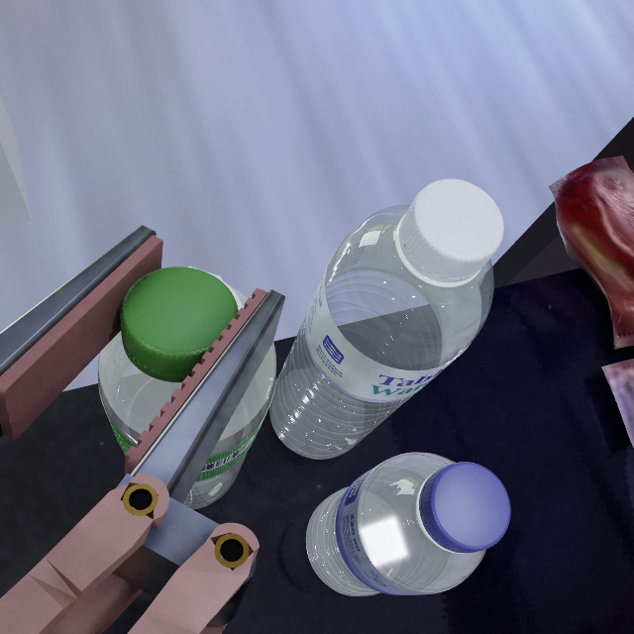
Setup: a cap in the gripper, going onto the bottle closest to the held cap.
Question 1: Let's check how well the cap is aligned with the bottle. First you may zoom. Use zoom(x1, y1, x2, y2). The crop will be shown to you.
zoom(30, 190, 350, 510)
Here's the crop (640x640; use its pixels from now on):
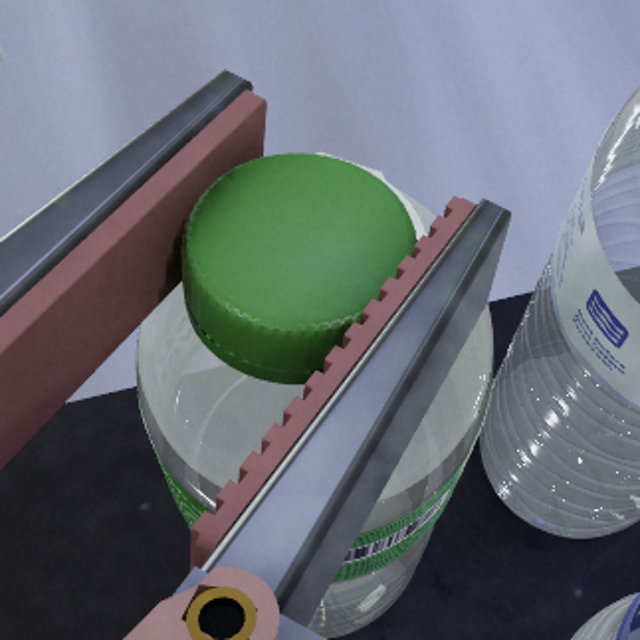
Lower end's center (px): (300, 289)
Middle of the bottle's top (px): (324, 227)
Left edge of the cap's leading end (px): (184, 286)
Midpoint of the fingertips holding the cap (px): (348, 201)
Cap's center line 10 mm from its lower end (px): (302, 242)
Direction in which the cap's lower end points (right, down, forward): [-0.19, 0.60, 0.78]
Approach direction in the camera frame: [-0.19, 0.39, 0.90]
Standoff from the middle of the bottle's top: 9 mm
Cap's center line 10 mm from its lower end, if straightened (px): (300, 260)
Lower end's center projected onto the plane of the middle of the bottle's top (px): (300, 312)
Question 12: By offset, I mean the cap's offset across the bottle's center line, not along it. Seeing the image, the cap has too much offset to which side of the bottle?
The left
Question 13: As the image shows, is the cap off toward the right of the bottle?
No
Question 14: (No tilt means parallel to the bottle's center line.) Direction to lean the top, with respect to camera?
Toward the camera.
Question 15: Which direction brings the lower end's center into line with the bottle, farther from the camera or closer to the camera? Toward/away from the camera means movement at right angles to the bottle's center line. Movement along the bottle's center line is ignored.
Farther
